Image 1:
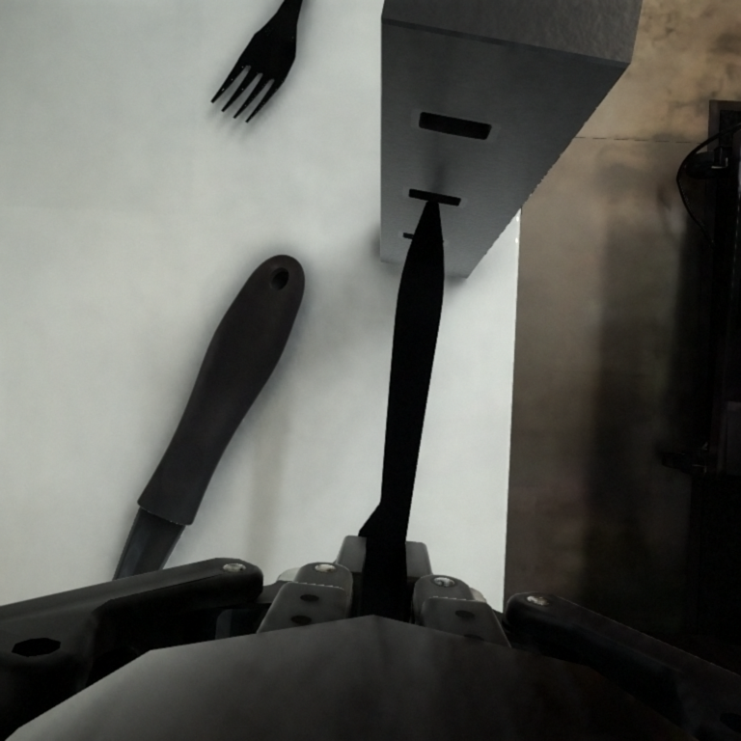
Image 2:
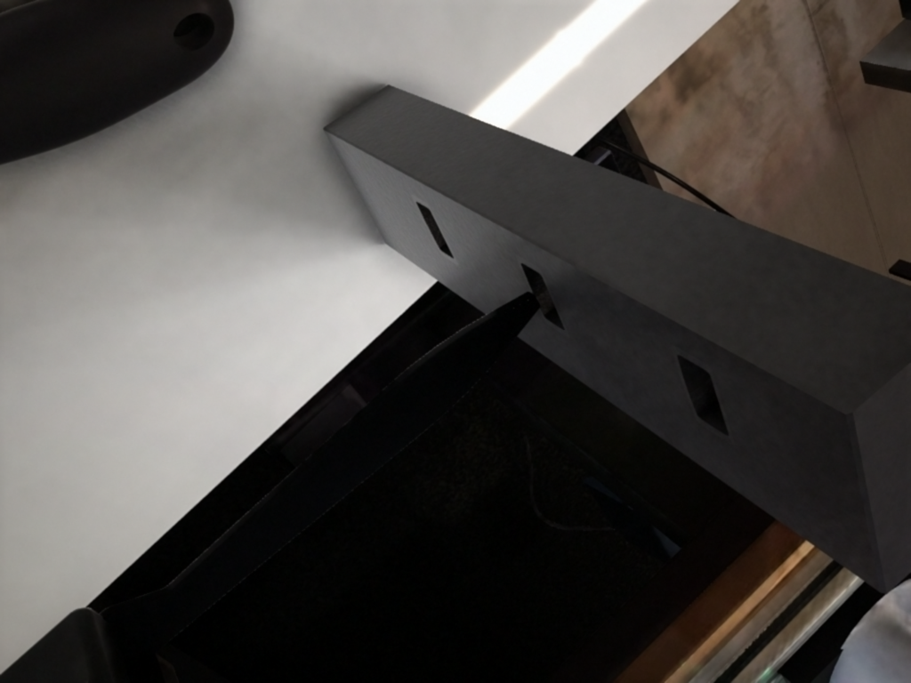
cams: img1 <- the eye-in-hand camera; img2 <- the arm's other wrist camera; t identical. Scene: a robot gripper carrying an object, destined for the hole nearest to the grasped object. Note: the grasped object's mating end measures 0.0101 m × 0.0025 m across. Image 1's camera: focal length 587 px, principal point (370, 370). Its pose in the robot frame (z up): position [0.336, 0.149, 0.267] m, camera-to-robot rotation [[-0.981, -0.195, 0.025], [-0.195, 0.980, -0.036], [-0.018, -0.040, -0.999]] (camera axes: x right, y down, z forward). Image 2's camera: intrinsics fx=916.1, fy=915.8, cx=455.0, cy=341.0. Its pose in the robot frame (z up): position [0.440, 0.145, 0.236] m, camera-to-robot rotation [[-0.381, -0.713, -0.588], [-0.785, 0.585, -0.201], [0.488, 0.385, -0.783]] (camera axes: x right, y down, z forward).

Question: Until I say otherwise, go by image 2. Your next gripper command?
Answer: Swing the object's back end 4.0 degrees up in the image and 2.1 degrees towards the camera, pivoting on its leading end. Then guide it straight in.
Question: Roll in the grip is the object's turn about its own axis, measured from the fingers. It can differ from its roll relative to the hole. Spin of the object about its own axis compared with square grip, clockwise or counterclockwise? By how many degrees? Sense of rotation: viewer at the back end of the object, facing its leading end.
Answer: 0.9 degrees clockwise
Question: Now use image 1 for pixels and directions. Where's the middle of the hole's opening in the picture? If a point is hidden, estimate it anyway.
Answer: (434, 197)
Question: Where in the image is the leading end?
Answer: (432, 202)
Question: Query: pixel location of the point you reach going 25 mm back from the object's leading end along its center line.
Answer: (422, 286)
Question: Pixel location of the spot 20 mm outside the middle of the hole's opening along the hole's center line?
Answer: (421, 264)
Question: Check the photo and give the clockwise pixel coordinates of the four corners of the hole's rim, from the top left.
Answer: (409, 188), (462, 198), (458, 206), (408, 197)
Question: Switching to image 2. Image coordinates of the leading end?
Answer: (535, 298)
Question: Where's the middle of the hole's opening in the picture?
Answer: (542, 296)
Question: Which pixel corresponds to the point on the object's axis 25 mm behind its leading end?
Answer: (441, 379)
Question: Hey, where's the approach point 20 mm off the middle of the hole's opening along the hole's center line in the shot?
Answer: (464, 355)
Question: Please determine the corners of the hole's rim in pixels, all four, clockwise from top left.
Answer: (518, 261), (540, 274), (565, 331), (543, 317)
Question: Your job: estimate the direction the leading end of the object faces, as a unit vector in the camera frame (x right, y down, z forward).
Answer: [0.75, -0.64, 0.17]
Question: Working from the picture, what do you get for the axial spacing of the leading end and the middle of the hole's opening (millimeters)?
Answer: 1.4
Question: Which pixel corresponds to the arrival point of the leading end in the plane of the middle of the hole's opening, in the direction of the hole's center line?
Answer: (540, 294)
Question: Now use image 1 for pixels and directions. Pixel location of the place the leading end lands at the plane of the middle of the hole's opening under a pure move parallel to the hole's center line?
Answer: (433, 198)
